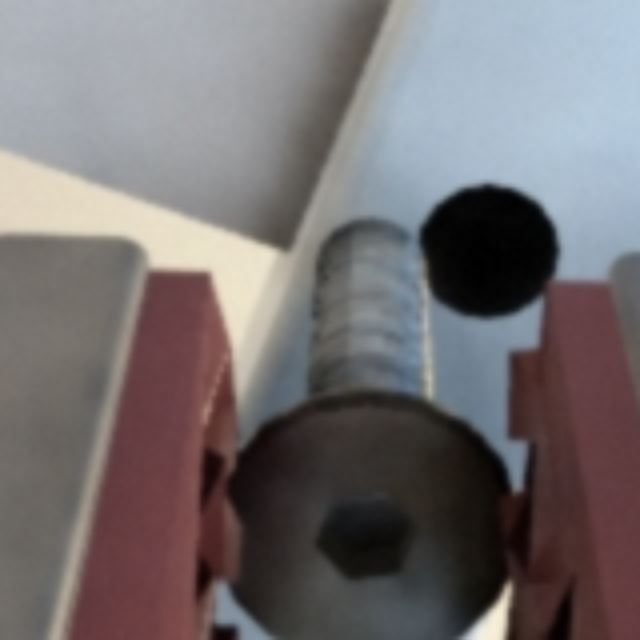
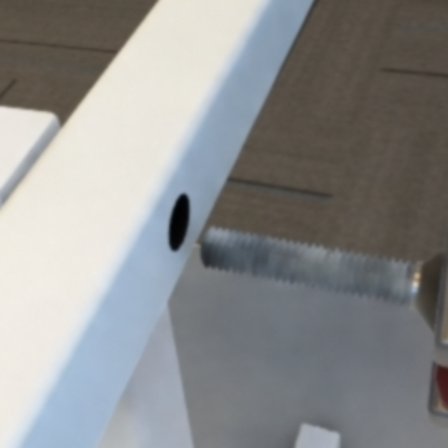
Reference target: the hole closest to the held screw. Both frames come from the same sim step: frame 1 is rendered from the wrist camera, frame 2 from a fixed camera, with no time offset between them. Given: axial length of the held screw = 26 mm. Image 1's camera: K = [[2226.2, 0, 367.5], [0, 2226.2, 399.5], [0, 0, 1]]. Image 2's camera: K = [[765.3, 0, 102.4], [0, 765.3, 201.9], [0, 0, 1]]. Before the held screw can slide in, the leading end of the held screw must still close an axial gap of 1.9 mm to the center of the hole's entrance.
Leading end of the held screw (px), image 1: (370, 264)
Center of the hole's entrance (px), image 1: (487, 252)
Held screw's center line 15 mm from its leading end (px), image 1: (368, 404)
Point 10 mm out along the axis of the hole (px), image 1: (493, 339)
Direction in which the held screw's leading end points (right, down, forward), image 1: [0.01, -0.41, 0.91]
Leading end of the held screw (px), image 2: (205, 246)
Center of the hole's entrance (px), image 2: (179, 222)
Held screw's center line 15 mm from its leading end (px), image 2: (343, 271)
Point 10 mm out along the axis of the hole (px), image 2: (271, 238)
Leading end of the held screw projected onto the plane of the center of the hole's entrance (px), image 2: (188, 243)
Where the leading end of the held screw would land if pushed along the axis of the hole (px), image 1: (371, 248)
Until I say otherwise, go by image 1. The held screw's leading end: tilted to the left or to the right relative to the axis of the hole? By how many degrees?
1° left
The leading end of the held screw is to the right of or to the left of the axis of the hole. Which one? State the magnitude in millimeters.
5 mm left
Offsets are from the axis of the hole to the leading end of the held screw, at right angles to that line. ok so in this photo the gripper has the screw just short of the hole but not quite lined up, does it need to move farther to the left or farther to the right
farther to the right
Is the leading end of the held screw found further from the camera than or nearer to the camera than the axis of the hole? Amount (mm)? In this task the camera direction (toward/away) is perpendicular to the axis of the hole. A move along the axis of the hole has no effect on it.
0 mm
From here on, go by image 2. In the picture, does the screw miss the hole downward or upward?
It misses downward in the picture.
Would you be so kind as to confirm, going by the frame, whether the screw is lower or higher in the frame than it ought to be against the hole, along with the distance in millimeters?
Lower, 2 mm
